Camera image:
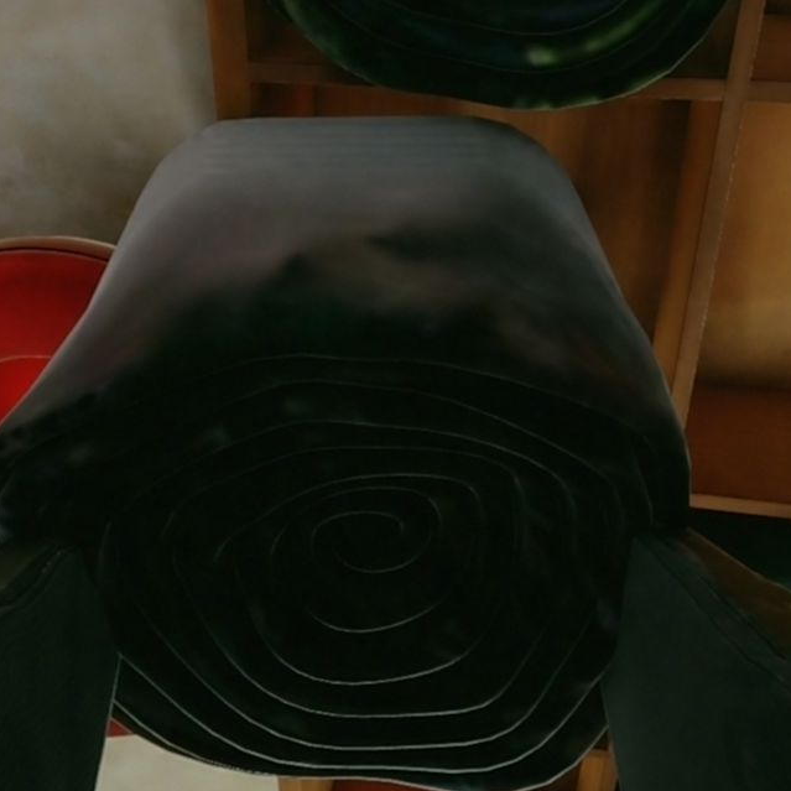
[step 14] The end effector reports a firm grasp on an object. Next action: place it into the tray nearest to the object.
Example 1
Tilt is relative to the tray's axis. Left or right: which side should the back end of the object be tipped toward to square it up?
Left

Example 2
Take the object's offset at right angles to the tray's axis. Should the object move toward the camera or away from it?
toward

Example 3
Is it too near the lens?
No
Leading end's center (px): (356, 328)
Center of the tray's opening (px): (466, 299)
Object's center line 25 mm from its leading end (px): (354, 406)
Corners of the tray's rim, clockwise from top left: (248, 79), (729, 99), (655, 490), (274, 445)
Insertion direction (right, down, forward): [0.23, -0.54, 0.81]
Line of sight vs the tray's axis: 29 degrees
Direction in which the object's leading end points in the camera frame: [0.03, -0.57, 0.82]
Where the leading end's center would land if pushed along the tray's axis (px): (371, 292)
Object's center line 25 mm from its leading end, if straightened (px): (324, 402)
